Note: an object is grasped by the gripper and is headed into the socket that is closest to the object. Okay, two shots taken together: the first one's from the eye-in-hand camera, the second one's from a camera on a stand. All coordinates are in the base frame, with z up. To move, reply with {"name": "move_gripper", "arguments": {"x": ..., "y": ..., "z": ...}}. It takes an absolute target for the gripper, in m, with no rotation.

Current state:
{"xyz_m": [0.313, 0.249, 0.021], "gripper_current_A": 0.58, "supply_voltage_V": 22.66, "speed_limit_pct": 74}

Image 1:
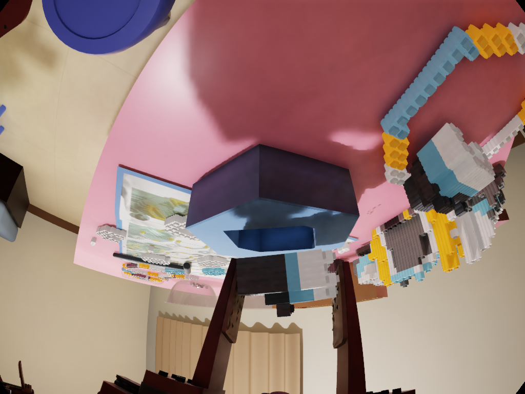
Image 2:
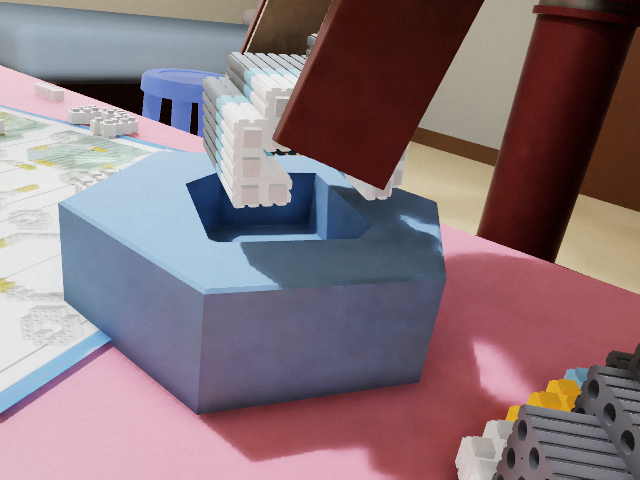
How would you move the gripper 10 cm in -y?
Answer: {"name": "move_gripper", "arguments": {"x": 0.313, "y": 0.149, "z": 0.021}}
